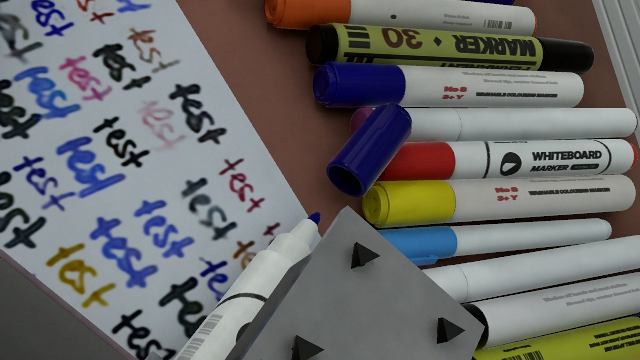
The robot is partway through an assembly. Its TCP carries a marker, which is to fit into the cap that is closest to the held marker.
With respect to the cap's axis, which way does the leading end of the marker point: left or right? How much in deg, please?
Left, 2°
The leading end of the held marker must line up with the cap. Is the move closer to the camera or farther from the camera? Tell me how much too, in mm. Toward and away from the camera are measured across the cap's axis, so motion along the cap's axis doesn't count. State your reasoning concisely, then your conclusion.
Leading end at (319, 212), cap at (345, 180)
Gap along the axis ≈ 15.3 mm
Pushed straight in, it lands at (344, 181)
Its miss has a component of 0.3 px farther from the camera
Scale that way ≈ 1.41 px/mm
Offset = 0.3 / 1.41 = 0.2 mm
Answer: Closer, 0.2 mm
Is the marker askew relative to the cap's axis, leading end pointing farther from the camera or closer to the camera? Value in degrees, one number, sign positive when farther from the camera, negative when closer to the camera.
14
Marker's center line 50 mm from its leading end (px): (236, 325)
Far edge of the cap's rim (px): (339, 188)
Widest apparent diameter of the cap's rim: 40 px
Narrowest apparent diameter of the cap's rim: 19 px
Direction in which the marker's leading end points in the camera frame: [0.46, -0.60, 0.66]
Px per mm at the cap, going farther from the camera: 1.4
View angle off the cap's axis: 61°
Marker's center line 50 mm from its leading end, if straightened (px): (222, 332)
